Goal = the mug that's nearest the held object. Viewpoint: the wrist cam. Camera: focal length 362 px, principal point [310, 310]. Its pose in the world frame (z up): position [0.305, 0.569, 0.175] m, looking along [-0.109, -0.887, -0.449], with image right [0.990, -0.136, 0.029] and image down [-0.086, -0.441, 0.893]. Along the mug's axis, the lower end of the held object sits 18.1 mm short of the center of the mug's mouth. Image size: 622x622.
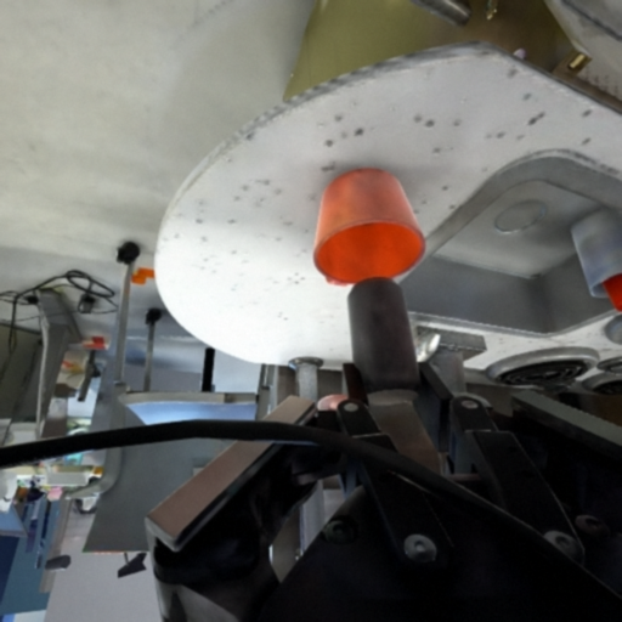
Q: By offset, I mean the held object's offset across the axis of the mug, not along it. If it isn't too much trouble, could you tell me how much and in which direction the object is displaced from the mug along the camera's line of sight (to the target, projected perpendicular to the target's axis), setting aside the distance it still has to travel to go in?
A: 3.4 mm away from the camera
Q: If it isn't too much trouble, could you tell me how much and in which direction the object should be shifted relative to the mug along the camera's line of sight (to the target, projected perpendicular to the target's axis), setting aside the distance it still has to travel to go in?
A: 3.4 mm toward the camera
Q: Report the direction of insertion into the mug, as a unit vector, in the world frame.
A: [0.00, 0.00, -1.00]
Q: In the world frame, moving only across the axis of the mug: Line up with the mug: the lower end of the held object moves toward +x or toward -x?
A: -x
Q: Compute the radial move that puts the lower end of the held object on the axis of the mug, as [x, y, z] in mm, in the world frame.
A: [-0.9, 3.3, 0.0]
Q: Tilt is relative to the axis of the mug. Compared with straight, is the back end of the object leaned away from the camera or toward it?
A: Toward the camera
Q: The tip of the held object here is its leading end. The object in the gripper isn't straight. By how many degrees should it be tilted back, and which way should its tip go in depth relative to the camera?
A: 3°, tip toward the camera
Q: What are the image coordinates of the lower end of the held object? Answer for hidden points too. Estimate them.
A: [374, 290]
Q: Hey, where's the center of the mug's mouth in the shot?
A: [368, 257]
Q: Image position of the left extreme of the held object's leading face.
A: [349, 294]
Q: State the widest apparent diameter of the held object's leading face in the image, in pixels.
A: 50 px
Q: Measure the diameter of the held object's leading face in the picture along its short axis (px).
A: 26 px
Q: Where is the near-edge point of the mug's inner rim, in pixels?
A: [364, 224]
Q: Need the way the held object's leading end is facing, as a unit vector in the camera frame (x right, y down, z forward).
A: [-0.03, -0.87, 0.50]
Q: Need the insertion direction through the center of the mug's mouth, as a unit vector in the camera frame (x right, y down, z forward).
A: [-0.03, -0.89, 0.45]
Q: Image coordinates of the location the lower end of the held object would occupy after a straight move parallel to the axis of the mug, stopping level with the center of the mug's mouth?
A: [370, 260]
